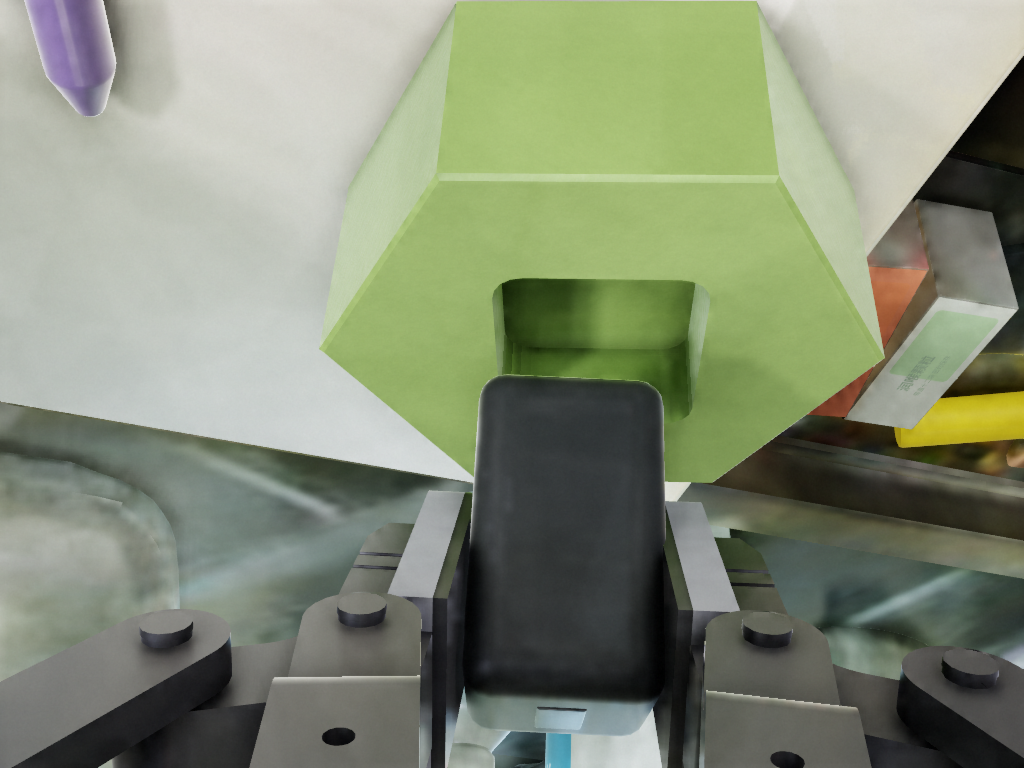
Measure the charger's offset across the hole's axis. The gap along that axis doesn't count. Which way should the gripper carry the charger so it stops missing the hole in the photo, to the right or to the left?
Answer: It should carry it to the right.
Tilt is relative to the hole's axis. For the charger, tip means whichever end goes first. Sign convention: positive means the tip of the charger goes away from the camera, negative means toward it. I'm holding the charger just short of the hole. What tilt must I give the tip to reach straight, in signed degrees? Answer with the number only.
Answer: 9
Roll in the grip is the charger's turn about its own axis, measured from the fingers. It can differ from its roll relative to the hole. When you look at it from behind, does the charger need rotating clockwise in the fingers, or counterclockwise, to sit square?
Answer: counterclockwise
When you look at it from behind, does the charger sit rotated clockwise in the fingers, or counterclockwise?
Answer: clockwise
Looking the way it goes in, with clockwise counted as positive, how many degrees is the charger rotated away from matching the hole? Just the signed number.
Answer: +3
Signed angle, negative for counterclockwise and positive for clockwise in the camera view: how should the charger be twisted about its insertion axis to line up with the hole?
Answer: -3°
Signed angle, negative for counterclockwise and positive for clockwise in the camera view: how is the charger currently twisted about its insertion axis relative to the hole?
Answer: 3°
